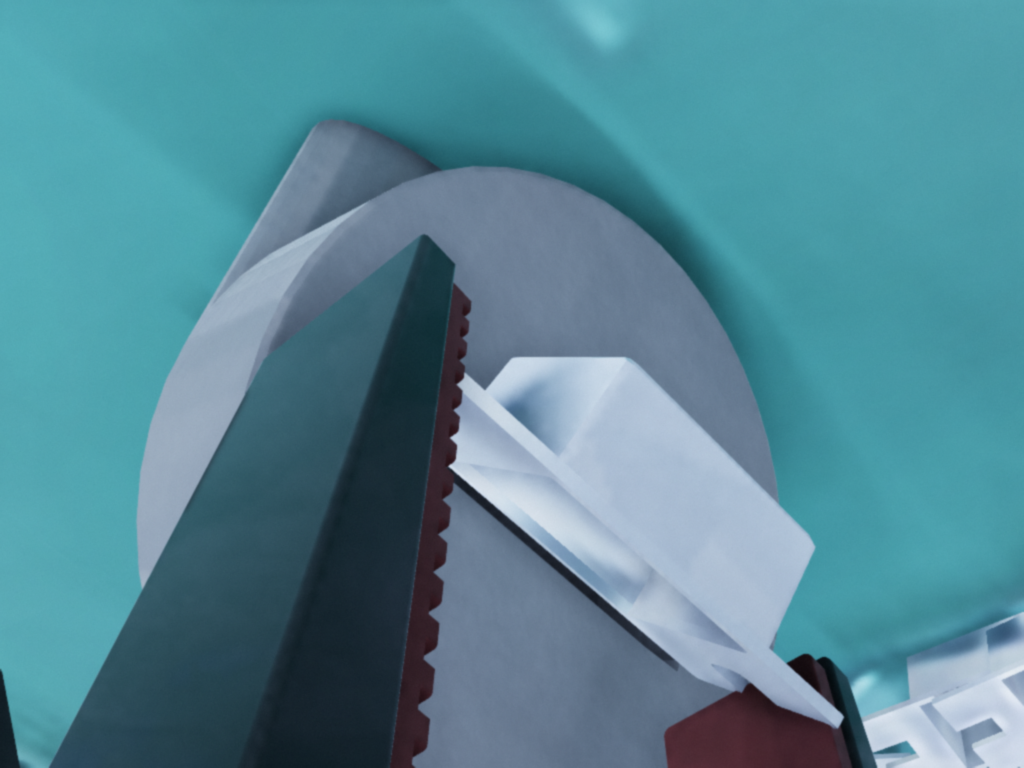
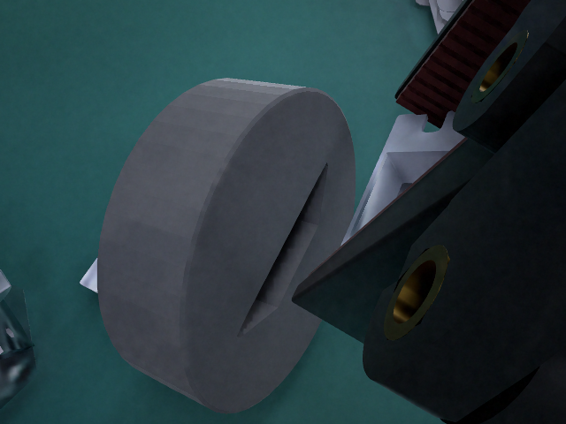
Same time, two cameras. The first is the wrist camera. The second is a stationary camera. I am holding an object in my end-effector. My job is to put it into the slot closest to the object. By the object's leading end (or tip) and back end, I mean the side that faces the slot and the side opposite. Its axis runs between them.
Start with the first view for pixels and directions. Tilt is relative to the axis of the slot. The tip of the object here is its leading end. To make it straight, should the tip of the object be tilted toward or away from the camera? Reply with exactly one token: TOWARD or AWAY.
TOWARD

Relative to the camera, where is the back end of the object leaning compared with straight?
Toward the camera

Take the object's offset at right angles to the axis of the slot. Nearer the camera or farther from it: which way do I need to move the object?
Farther from it.

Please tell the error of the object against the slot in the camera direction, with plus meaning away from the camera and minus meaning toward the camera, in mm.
-18.9 mm

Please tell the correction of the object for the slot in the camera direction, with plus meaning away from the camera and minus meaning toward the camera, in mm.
+18.9 mm

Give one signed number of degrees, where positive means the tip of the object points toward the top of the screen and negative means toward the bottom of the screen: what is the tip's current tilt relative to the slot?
8.4

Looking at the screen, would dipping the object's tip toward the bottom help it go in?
Yes
